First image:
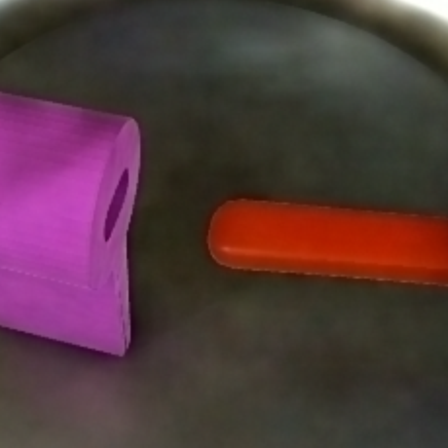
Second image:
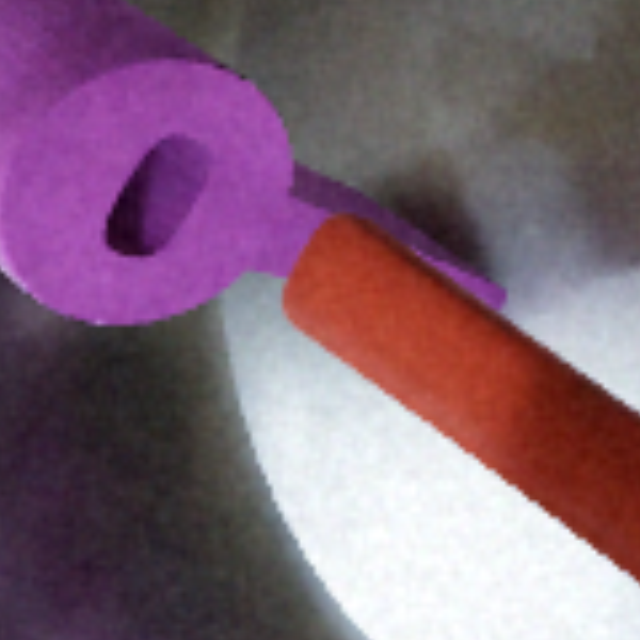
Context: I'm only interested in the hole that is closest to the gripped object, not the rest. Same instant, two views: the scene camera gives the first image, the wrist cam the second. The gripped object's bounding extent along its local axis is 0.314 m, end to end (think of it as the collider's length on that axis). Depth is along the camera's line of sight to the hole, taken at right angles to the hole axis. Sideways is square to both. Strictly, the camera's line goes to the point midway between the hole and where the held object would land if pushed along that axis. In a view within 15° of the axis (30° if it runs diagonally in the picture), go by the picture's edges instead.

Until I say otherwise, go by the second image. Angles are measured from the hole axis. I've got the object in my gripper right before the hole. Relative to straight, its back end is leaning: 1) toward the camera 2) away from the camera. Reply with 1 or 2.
1
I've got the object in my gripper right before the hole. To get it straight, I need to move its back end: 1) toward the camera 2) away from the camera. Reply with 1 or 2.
2
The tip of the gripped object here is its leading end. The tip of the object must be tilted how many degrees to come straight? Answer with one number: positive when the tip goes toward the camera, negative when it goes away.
+9.8°
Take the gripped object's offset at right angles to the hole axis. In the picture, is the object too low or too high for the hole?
It's too high in the picture.
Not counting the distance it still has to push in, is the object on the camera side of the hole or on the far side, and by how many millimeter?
On the far side, 6.2 mm.
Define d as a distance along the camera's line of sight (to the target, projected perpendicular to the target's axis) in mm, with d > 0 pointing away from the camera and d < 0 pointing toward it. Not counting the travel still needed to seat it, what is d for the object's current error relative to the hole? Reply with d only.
6.2
